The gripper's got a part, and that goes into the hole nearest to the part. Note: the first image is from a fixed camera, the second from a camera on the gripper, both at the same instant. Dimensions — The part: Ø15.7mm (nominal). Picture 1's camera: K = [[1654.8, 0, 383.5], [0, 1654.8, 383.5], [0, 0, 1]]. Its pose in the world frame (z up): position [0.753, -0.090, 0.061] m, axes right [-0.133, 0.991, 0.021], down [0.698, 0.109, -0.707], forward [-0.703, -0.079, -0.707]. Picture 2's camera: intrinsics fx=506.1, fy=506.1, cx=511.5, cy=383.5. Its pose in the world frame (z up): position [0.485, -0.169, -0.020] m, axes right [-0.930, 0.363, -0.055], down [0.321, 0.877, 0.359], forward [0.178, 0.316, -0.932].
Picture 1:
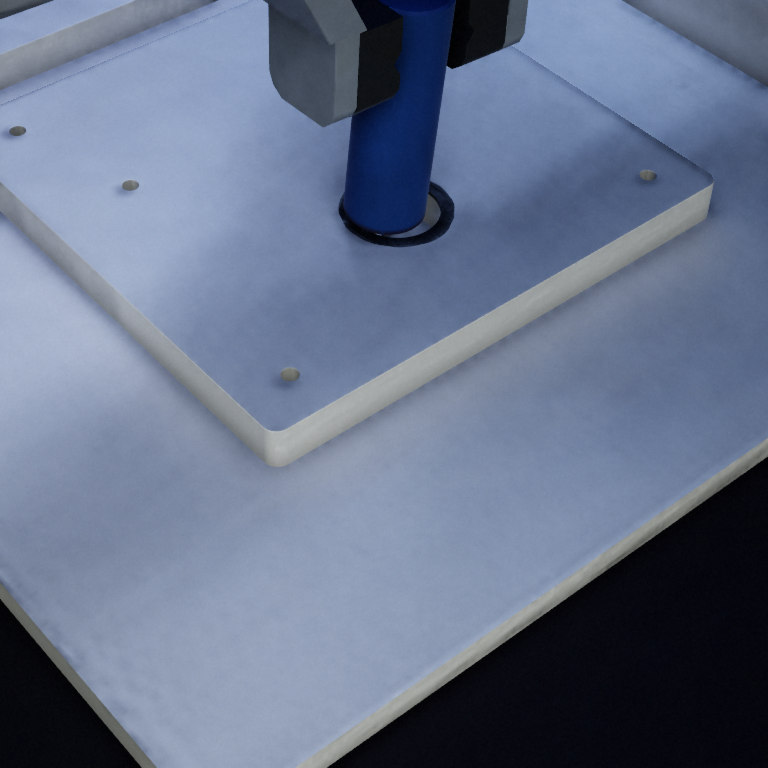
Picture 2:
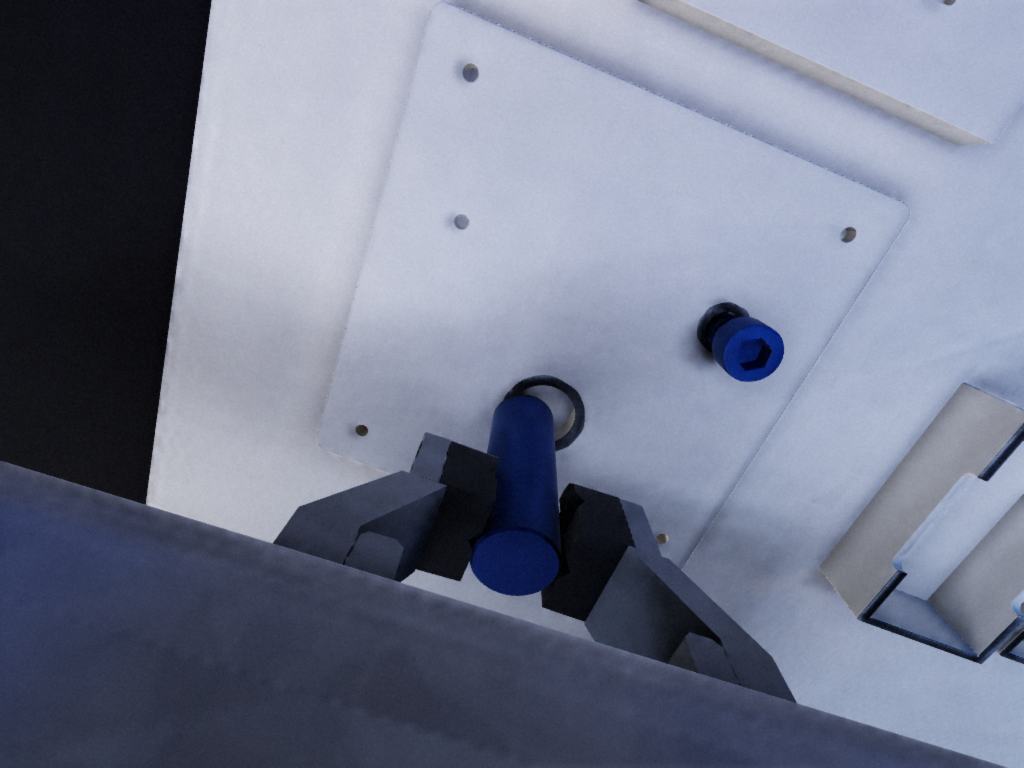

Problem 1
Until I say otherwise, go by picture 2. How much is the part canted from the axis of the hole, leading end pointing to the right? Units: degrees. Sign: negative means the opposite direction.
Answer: -0.6
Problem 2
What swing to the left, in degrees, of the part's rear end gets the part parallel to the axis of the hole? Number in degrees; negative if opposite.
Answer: 0.6
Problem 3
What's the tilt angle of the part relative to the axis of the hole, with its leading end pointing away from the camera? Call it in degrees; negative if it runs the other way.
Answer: -4.3
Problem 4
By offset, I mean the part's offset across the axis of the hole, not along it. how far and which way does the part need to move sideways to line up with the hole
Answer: 5 mm right
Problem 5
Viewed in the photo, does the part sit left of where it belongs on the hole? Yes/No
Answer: Yes
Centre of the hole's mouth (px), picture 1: (396, 209)
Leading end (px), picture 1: (384, 209)
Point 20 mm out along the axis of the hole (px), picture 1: (399, 124)
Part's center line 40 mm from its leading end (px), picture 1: (405, 32)
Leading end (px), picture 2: (523, 420)
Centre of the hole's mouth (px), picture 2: (542, 415)
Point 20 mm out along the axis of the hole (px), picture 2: (542, 452)
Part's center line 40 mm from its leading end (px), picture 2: (517, 527)
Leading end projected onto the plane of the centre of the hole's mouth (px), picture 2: (523, 415)
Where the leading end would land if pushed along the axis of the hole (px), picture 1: (383, 223)
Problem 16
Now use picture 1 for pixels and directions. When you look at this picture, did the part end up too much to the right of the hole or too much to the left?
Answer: left
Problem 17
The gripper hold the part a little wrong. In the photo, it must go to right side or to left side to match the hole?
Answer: Right side
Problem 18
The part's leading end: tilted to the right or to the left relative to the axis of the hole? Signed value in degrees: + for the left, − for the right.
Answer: 4.0
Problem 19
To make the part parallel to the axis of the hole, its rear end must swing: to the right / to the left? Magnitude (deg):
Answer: Left, 4.0°
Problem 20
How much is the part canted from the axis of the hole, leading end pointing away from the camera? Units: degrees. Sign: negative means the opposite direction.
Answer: 1.5
